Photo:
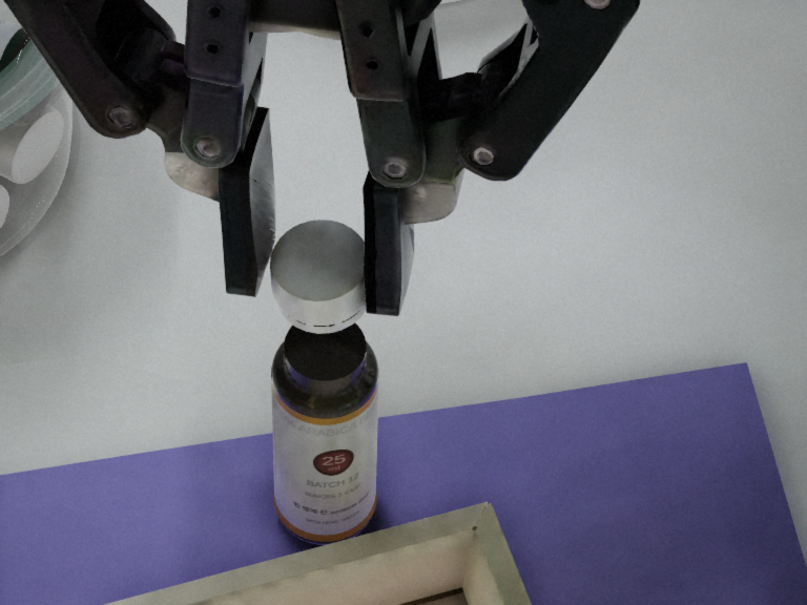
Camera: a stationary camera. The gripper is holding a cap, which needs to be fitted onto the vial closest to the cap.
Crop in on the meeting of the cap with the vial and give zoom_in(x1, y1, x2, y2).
zoom_in(220, 250, 430, 460)
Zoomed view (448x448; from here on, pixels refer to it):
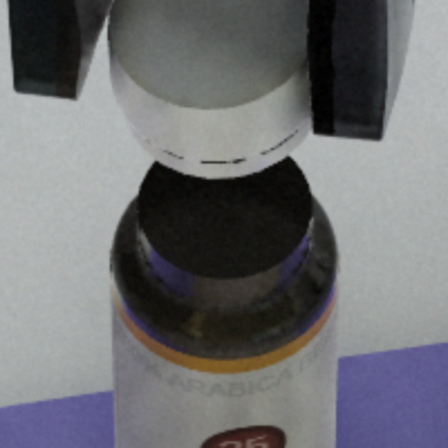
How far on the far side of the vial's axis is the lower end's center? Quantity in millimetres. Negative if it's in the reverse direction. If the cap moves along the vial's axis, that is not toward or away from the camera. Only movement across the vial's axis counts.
2
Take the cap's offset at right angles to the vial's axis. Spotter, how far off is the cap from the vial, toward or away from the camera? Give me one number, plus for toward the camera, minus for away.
-2 mm
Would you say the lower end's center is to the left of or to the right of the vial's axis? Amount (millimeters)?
0 mm
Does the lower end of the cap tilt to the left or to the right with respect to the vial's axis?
Right
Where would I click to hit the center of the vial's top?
(224, 204)
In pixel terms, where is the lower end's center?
(222, 93)
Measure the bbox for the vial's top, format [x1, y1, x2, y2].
[136, 131, 312, 278]
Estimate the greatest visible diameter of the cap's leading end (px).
204 px
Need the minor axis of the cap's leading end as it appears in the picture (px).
170 px
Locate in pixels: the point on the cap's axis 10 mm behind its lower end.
(215, 39)
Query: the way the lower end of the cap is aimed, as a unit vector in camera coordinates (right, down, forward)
[0.05, 0.54, 0.84]
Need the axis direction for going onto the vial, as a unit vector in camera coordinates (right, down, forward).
[-0.02, 0.56, 0.83]
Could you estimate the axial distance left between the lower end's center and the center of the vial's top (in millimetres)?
17 mm
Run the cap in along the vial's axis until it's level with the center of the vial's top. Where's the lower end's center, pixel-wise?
(222, 186)
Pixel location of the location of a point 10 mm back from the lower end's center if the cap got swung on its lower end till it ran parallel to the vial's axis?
(222, 37)
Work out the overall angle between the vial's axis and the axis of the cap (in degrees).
4°
